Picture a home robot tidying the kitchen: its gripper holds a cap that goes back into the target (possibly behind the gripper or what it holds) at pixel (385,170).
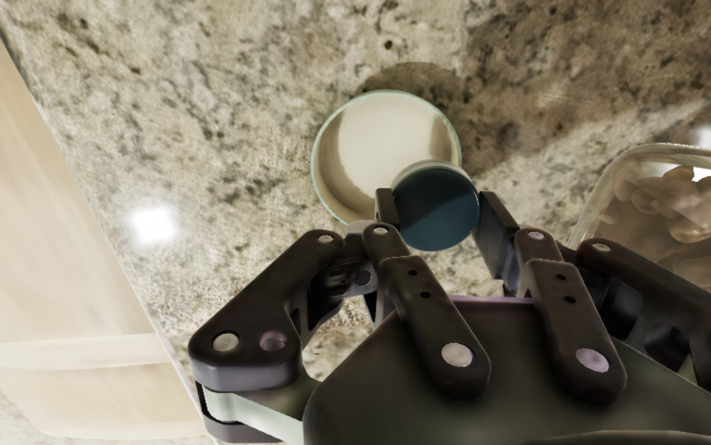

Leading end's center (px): (429, 200)
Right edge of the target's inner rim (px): (458, 151)
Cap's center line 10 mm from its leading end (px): (432, 210)
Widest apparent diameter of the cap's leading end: 89 px
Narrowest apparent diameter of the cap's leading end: 79 px
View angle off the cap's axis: 25.7 degrees
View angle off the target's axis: 20.8 degrees
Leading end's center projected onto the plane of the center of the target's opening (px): (425, 187)

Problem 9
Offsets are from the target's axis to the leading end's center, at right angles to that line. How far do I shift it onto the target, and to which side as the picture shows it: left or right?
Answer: 16.8 mm to the left

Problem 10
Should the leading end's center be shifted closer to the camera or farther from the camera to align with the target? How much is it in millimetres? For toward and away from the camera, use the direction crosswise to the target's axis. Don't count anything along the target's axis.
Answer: 14.0 mm closer

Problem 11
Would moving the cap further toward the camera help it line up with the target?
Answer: Yes

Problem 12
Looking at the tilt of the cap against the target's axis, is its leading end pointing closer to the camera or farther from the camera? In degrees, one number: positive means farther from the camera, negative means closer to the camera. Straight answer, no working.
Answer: 1.0
